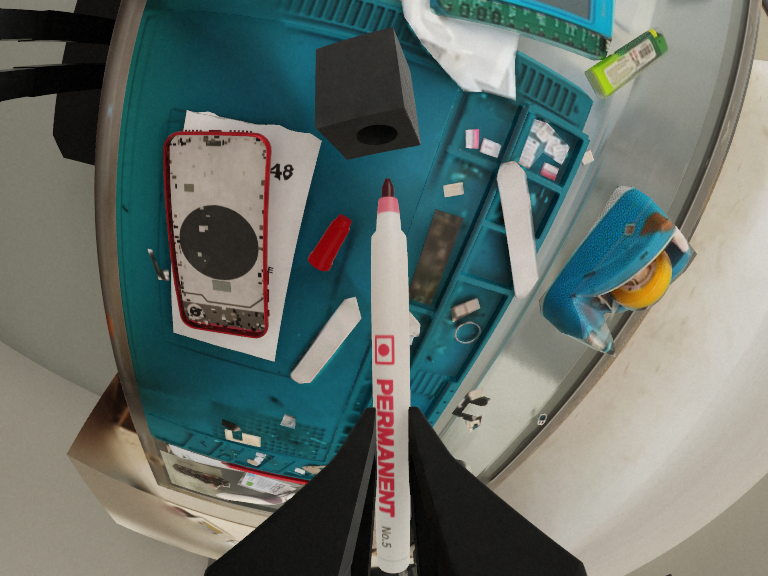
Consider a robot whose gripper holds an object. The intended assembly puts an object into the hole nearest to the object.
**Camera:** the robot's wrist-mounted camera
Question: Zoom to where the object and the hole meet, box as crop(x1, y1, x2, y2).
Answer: crop(300, 110, 510, 320)
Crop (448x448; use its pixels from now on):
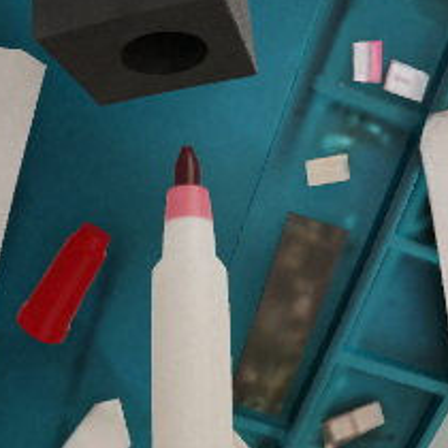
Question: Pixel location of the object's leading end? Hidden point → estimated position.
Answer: [187, 145]
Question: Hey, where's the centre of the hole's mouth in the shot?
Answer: [164, 54]
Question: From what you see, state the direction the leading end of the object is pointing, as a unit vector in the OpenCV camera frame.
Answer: [-0.02, -0.99, 0.11]
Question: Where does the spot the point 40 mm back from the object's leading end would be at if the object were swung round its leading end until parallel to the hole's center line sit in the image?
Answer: [207, 386]
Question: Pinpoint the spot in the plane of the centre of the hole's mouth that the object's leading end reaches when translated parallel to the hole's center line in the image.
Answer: [177, 40]
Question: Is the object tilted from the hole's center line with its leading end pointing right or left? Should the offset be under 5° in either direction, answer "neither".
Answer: neither
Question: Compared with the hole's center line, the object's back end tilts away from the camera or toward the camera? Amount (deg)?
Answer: Toward, 2.1°
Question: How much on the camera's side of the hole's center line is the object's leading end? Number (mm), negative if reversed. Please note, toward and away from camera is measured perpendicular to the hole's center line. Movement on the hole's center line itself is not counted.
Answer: +4
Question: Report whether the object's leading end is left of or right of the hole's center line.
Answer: Right
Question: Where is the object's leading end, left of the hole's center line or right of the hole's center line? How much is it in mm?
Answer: Right, 3 mm
